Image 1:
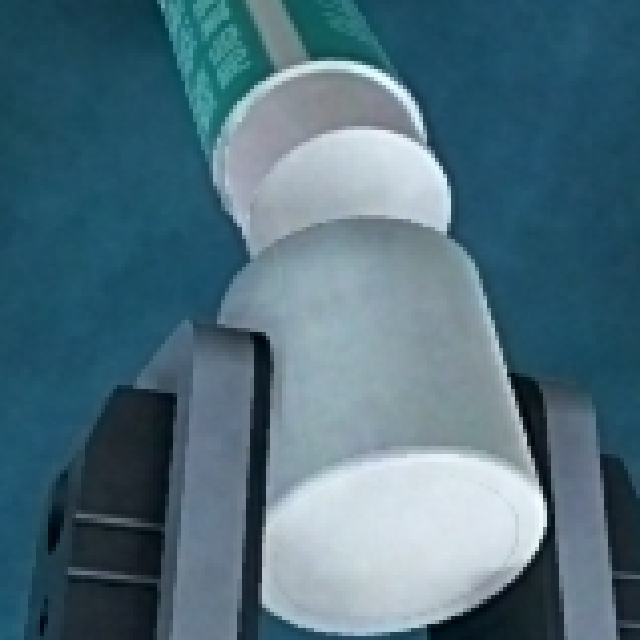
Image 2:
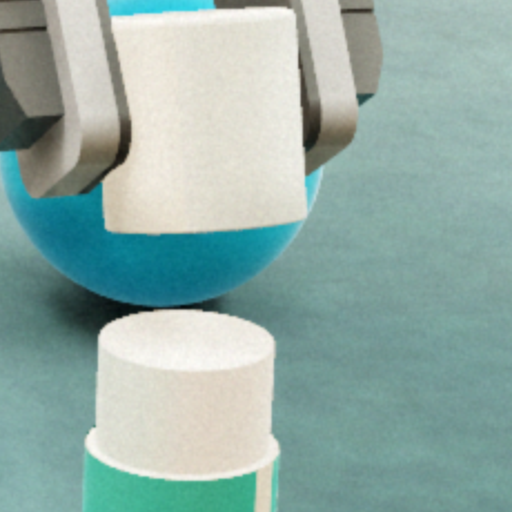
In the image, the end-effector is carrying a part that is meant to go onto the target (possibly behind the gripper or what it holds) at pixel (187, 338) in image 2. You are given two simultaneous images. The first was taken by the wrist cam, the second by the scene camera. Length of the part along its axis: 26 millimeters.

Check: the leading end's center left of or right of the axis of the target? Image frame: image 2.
right
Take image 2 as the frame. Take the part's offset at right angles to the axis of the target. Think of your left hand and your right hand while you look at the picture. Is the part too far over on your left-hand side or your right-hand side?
It's too far over on the right-hand side.
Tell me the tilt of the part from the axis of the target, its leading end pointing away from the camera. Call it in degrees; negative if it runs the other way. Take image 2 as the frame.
-13
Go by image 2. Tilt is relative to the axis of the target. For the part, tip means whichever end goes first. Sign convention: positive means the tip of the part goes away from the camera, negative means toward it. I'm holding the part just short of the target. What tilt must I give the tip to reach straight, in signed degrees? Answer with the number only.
13
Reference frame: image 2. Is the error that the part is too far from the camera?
Yes
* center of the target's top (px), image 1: [350, 222]
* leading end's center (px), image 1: [351, 311]
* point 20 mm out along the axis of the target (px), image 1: [400, 332]
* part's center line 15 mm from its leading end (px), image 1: [376, 441]
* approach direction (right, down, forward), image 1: [-0.26, -0.41, 0.88]
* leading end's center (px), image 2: [206, 223]
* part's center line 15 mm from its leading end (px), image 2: [198, 102]
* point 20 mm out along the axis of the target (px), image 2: [194, 185]
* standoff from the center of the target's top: 14 mm
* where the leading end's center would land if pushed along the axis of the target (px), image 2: [200, 330]
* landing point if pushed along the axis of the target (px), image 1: [320, 234]
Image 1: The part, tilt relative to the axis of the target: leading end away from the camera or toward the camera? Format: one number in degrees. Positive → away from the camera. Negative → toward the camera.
-12
